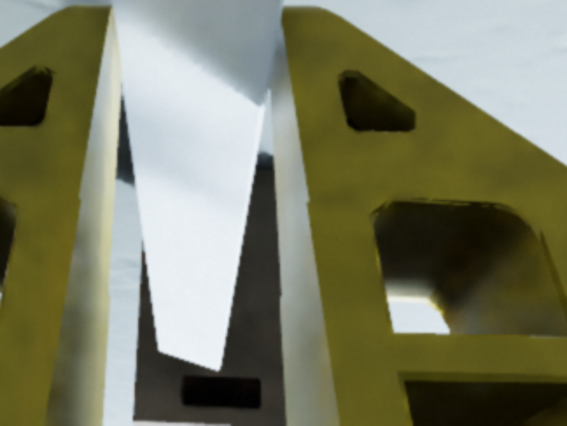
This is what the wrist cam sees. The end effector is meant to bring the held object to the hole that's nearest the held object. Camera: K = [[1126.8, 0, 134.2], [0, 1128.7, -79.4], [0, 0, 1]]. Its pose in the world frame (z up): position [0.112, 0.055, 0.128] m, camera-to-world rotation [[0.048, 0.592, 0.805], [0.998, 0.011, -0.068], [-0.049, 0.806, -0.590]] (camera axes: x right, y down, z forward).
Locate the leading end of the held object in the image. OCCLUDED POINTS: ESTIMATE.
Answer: (189, 356)
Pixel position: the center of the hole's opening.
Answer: (220, 391)
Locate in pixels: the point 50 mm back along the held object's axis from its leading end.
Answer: (190, 313)
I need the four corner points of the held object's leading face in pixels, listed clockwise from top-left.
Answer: (160, 342), (221, 362), (219, 371), (157, 351)
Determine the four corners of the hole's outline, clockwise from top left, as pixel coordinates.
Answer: (181, 375), (260, 378), (261, 408), (180, 405)
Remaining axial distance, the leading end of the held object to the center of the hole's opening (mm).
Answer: Hard to tell when looking along the axis: roughly 15 to 46 mm. A side view would help.
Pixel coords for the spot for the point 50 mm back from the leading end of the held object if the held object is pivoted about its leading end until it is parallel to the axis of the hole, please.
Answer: (182, 280)
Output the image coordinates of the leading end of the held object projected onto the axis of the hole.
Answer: (220, 359)
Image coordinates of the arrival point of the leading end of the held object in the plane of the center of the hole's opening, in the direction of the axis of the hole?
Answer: (192, 389)
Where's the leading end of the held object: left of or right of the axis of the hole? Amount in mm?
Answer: Left, 6.8 mm
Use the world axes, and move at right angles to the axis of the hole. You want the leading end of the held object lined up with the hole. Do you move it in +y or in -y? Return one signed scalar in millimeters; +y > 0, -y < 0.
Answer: 6.8
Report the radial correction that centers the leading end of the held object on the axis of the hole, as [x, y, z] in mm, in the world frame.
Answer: [-0.1, 6.8, 0.3]
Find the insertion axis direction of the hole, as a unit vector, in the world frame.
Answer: [1.00, 0.02, 0.00]
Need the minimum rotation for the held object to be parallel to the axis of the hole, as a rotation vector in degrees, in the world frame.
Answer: [0, -7, 2]
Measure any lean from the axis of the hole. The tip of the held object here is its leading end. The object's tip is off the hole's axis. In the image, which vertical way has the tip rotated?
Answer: Up
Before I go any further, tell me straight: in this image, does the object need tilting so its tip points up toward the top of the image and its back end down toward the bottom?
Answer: No
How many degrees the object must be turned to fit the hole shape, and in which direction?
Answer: 15° counterclockwise
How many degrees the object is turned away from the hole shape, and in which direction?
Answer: 15° clockwise
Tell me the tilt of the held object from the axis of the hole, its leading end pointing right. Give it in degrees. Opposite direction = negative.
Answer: -1
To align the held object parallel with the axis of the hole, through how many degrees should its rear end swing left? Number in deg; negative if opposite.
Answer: 1
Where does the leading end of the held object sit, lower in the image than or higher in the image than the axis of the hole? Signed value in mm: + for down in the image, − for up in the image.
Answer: -0.7
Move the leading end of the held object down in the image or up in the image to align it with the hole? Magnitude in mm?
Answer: Down, 0.7 mm
